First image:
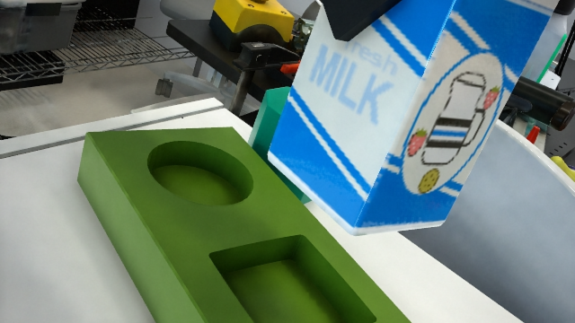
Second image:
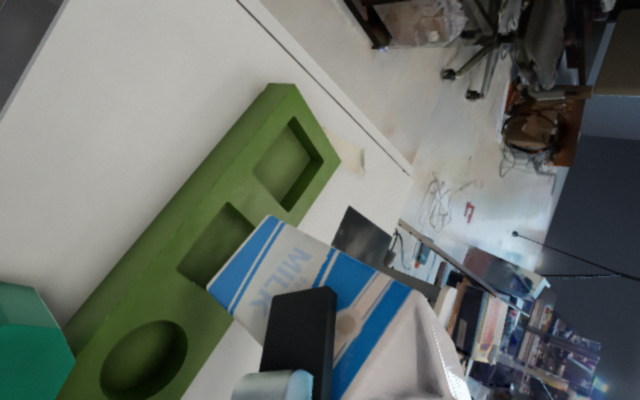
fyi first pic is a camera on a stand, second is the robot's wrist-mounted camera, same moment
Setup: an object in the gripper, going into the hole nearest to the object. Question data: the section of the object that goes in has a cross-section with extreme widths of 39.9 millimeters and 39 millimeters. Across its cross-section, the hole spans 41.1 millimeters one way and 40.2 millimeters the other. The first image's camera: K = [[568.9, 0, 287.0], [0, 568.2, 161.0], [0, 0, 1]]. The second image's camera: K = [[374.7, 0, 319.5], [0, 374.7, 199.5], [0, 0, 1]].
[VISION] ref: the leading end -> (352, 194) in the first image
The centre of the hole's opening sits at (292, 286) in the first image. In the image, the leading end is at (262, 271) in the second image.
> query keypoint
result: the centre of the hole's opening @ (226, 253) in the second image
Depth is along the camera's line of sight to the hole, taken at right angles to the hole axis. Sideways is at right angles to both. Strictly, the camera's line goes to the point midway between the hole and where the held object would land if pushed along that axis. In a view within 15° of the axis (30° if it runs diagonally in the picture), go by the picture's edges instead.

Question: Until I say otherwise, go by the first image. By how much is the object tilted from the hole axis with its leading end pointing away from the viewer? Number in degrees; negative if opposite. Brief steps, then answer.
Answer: If it were straight, the object would be seen about 61° from end-on
It's seen about 67° from end-on
Its back end leans 67 - 61 = 6° away from the viewer, so its leading end points toward the viewer
Answer: -6
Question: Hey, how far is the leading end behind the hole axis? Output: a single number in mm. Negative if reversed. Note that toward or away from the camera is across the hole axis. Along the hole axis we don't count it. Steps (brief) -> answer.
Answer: The first image: leading end at (352, 194), hole at (292, 286)
The second image: leading end at (262, 271), hole at (226, 253)
Let g be the gap along the axis, d the offset away from the first image's camera, and s the offset to the right in the first image
s ≈ 4.0 mm
In the first image it looks 30.7 mm out along the axis: 0.77 g + 0.64 d - 0.01 s = 30.7
In the second image it looks 17.3 mm out along the axis: 0.64 g - 0.68 d - 0.36 s = 17.3
Solving: g = 35.3 mm, d = 5.6 mm
Answer: 5.6
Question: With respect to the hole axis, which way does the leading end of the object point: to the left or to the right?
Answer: Right
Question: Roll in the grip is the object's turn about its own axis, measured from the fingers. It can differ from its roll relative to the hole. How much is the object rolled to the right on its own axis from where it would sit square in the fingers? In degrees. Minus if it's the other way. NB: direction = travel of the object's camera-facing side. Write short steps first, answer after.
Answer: Across its leading end, its midline runs from (312, 160) to (400, 233)
Square in the fingers, that would run from (310, 160) to (401, 233)
So it's rolled about 2° to the left
Answer: -2
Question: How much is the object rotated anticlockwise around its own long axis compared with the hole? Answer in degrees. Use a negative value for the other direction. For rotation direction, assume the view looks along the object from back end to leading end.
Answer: -2
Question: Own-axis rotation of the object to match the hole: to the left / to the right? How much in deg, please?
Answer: 2° right
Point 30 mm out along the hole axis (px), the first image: (328, 211)
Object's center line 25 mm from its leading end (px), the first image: (386, 115)
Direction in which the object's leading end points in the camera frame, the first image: [-0.33, 0.87, 0.37]
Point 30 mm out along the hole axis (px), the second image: (263, 274)
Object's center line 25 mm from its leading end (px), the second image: (295, 296)
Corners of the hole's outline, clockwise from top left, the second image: (227, 200), (269, 240), (225, 303), (172, 269)
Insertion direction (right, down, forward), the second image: [-0.73, -0.22, 0.65]
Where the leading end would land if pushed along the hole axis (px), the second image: (218, 247)
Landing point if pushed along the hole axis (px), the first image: (309, 281)
